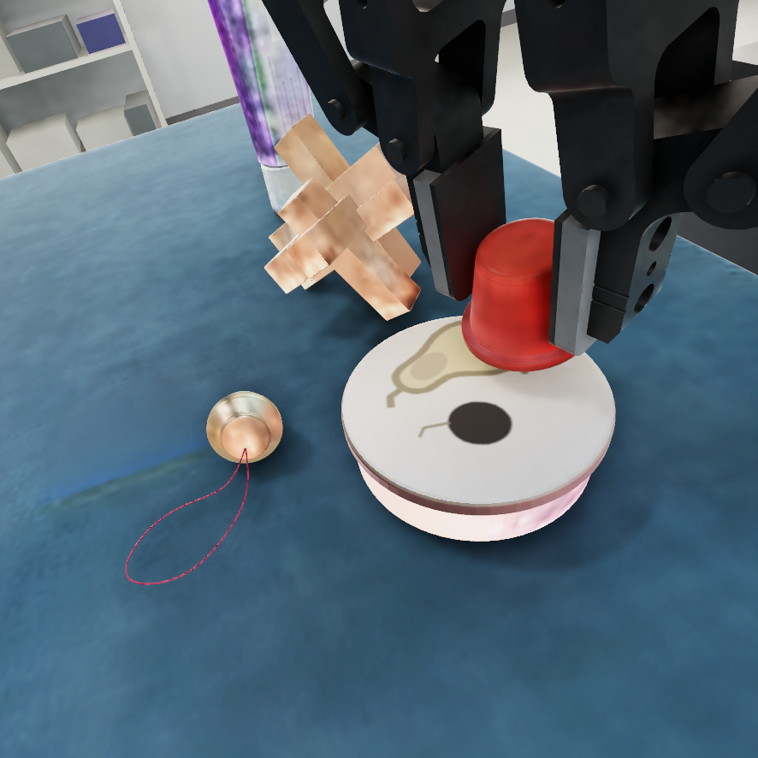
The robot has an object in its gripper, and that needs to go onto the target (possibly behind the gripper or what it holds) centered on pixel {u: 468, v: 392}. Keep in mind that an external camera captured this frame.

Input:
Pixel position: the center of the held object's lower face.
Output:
(525, 323)
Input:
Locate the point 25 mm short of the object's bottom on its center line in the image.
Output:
(524, 250)
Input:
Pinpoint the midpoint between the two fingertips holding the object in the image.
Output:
(526, 281)
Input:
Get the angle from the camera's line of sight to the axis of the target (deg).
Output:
45 degrees
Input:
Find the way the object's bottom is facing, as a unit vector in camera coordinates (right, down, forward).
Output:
[0.33, 0.55, 0.77]
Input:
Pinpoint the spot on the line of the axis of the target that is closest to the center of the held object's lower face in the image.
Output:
(469, 363)
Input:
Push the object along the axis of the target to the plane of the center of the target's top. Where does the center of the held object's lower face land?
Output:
(522, 352)
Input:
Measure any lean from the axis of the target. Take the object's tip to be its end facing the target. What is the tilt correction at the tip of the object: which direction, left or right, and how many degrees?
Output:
Left, 6°
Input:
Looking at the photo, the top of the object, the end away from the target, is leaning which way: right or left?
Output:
left
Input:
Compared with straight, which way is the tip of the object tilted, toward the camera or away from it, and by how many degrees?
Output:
Away from the camera, 10°
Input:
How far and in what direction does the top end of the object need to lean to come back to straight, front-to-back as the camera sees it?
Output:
10° away from the camera
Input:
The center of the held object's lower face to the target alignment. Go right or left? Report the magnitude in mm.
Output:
Left, 13 mm
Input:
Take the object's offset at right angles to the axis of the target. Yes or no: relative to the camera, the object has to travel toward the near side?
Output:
Yes
